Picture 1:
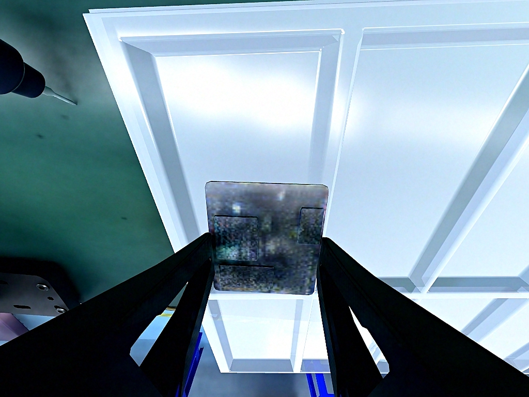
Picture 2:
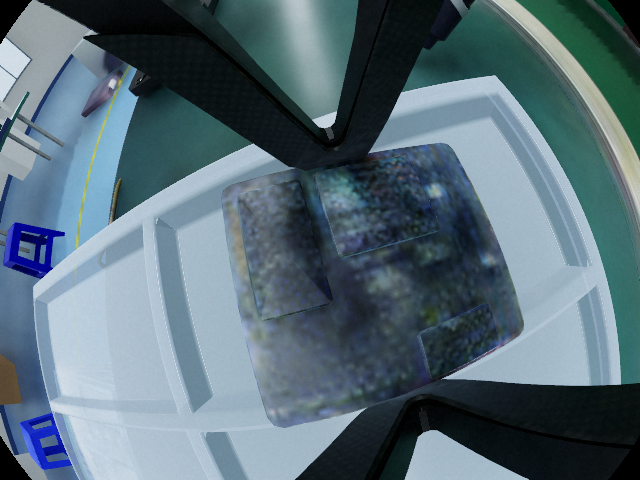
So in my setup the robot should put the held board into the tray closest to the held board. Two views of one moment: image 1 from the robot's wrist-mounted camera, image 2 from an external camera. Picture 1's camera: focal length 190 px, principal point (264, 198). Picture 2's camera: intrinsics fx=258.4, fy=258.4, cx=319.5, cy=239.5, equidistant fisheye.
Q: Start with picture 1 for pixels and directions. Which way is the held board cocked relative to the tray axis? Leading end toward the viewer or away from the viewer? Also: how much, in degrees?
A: 11.0 deg away
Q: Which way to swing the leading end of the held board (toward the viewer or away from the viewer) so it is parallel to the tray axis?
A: toward
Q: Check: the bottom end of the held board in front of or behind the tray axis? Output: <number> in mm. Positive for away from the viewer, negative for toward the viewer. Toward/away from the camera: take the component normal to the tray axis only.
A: 0.6
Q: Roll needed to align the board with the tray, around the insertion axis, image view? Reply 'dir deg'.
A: ccw 2.5
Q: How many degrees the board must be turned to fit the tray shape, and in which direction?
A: 2.5° counterclockwise
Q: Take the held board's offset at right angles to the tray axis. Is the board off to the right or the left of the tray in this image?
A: The right
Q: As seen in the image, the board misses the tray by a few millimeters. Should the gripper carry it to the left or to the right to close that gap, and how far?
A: To the left, 11.7 mm
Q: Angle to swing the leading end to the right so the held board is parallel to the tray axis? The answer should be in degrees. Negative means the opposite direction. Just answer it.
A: -2.6
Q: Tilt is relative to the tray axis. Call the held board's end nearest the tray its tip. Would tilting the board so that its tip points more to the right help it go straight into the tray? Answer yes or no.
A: no
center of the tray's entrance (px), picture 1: (246, 213)
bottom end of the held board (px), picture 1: (264, 243)
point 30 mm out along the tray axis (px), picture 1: (241, 249)
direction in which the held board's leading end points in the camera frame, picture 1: [0.04, -0.34, 0.94]
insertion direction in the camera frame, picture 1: [0.01, -0.52, 0.85]
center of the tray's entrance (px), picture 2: (371, 240)
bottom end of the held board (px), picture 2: (383, 264)
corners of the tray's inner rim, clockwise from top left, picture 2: (152, 216), (498, 92), (592, 266), (192, 415)
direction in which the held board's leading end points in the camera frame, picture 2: [0.00, 0.32, 0.95]
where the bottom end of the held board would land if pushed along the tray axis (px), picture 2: (378, 275)
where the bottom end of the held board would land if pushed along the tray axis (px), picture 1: (265, 216)
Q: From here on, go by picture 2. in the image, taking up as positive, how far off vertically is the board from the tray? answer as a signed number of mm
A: -11.6 mm
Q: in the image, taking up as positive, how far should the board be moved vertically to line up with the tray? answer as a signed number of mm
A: +11.6 mm
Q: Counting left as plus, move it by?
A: 1.7 mm
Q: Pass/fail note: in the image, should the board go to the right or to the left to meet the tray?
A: To the left
